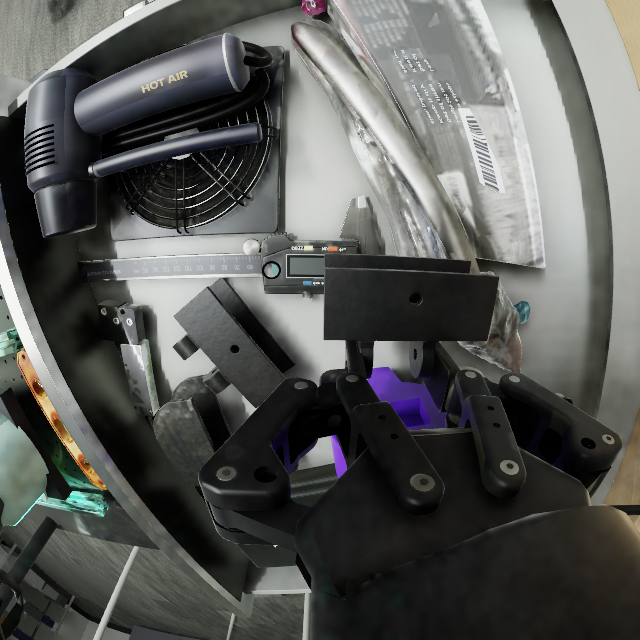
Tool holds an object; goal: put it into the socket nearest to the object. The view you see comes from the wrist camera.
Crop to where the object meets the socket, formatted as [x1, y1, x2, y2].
[250, 180, 540, 470]
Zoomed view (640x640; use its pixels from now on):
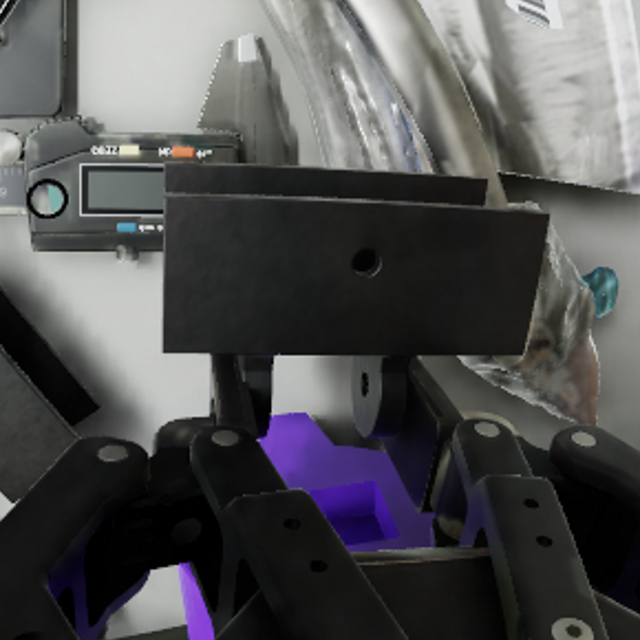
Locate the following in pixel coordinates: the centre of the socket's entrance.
[316, 518]
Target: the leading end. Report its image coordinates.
[309, 430]
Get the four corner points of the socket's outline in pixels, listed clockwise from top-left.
[239, 500], [375, 480], [401, 536], [248, 560]
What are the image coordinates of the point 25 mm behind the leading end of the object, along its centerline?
[322, 331]
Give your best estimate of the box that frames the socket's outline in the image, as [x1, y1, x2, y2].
[239, 480, 401, 560]
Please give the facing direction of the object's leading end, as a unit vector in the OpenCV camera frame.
[-0.02, 0.93, 0.38]
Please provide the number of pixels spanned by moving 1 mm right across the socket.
3.9
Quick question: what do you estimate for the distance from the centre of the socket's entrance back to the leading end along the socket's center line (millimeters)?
29
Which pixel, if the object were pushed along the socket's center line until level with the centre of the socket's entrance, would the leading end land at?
[314, 528]
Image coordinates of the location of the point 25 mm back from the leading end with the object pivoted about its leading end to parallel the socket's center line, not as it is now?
[303, 330]
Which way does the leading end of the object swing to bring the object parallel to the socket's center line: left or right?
right
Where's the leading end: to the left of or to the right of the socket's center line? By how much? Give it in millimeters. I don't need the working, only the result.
1 mm left
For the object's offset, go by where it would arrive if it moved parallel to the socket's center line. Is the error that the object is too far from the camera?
No
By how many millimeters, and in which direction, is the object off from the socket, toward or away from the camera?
4 mm toward the camera
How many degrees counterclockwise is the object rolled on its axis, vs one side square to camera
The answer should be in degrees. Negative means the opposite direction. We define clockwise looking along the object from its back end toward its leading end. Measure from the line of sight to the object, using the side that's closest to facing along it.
14
